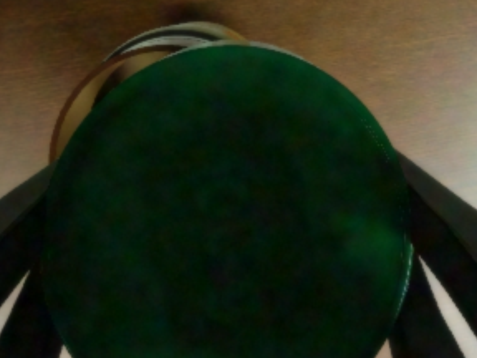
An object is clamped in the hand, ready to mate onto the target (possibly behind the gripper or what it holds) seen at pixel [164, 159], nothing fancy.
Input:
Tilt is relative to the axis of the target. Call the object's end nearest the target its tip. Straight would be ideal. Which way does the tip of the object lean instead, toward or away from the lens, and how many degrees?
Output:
Away from the lens, 2°
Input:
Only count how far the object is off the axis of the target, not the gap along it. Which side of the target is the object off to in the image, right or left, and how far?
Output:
Right, 18 mm
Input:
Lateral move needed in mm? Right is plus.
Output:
-18 mm
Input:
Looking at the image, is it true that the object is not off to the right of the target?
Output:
No
